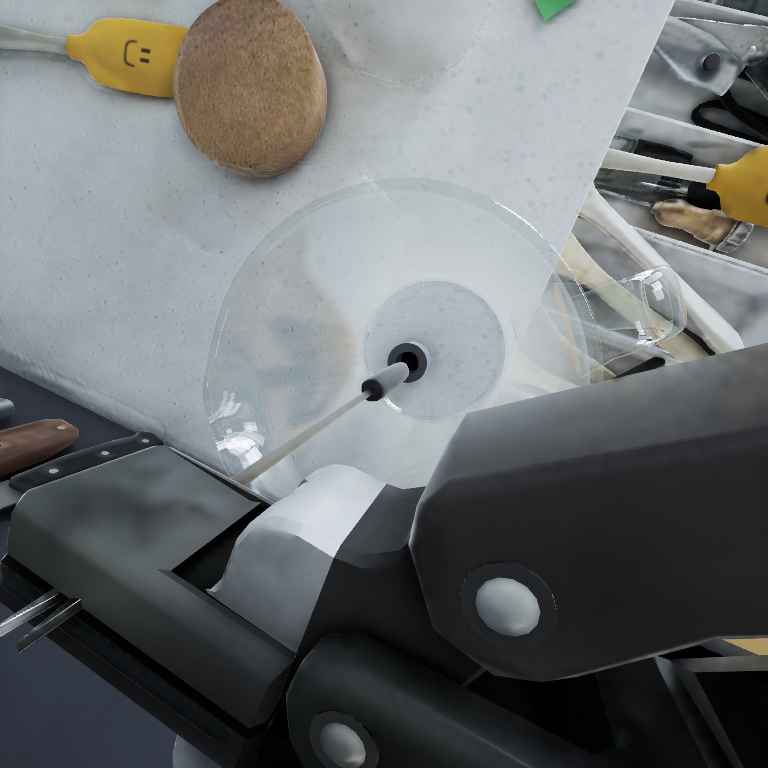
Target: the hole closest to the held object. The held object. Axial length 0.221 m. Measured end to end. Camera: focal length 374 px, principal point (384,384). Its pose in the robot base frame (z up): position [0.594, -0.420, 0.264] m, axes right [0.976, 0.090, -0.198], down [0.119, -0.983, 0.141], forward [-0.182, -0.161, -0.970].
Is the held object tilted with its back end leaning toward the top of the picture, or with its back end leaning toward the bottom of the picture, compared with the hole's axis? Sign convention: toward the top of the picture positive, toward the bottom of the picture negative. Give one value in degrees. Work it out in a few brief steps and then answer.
Leading end at (400,370)
50 mm back along its center line: (384,381)
If it were straight, that would be at (385,381)
The difference has a component of 0.9 px toward the bottom of the picture
At about 1.86 px/mm, that's 0.9 / 1.86 = 0.5 mm
Its back end leans asin(0.5 / 50) = 1° that way, so its leading end points toward the top of the picture
Answer: -1
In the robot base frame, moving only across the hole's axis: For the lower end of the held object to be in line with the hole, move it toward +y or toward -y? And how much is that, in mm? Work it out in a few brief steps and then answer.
Move to the right ≈ 0.4 mm, along [1.00, 0.09, 0.00]
Move toward the bottom of the picture ≈ -2.8 mm, along [0.09, -1.00, 0.00]
y: 0.4 × 0.09 + -2.8 × -1.0 = 2.8 mm
Answer: 2.8 mm +y
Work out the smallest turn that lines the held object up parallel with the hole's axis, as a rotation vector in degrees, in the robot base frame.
[-1, 1, 0]
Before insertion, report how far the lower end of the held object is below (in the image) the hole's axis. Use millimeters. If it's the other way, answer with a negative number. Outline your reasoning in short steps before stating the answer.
Leading end at (400,370), hole at (406,363)
Gap along the axis ≈ 27.8 mm
Pushed straight in, it lands at (406,366)
Its miss has a component of 3.9 px toward the bottom of the picture
Scale that way ≈ 1.36 px/mm
Offset = 3.9 / 1.36 = 2.9 mm
Answer: 2.9
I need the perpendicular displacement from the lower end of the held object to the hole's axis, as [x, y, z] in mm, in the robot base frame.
[0.2, 2.9, 0.0]
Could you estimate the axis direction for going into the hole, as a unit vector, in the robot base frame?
[0.00, 0.00, -1.00]
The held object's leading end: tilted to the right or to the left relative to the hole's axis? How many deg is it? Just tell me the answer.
1° right
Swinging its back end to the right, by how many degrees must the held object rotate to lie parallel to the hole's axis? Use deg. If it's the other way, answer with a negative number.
1
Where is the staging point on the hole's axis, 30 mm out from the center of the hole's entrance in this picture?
(400,367)
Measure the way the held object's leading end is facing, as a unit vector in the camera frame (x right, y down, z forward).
[0.21, -0.15, 0.97]
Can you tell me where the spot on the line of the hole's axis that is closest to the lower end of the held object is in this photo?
(401,366)
